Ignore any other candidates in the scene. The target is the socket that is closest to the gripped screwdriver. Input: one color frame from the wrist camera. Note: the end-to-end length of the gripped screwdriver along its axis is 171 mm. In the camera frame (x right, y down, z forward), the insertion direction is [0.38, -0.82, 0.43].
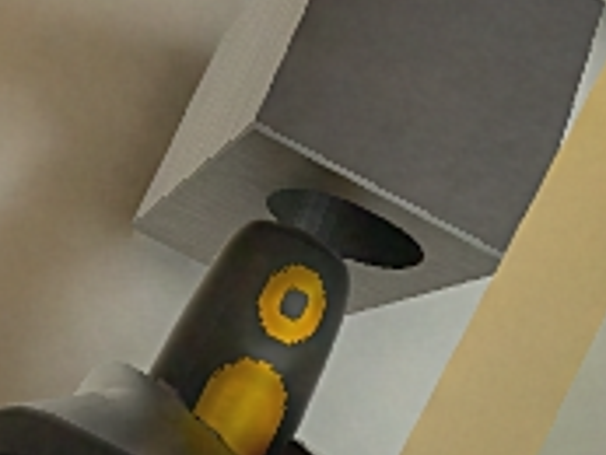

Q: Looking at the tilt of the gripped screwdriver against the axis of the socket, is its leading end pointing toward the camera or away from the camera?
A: Toward
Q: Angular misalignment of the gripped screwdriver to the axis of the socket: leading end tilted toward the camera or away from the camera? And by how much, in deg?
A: Toward, 14°
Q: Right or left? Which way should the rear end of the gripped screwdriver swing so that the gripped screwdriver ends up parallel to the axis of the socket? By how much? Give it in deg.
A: Right, 4°
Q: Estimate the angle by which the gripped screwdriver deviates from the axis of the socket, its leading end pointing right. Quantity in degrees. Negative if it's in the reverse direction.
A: 4
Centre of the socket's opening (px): [343, 230]
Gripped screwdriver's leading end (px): [306, 233]
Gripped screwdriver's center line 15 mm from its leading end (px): [244, 357]
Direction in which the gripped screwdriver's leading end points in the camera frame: [0.46, -0.87, 0.20]
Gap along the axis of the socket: 1.9 mm
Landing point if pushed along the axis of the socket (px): [312, 218]
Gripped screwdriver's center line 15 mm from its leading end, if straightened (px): [254, 359]
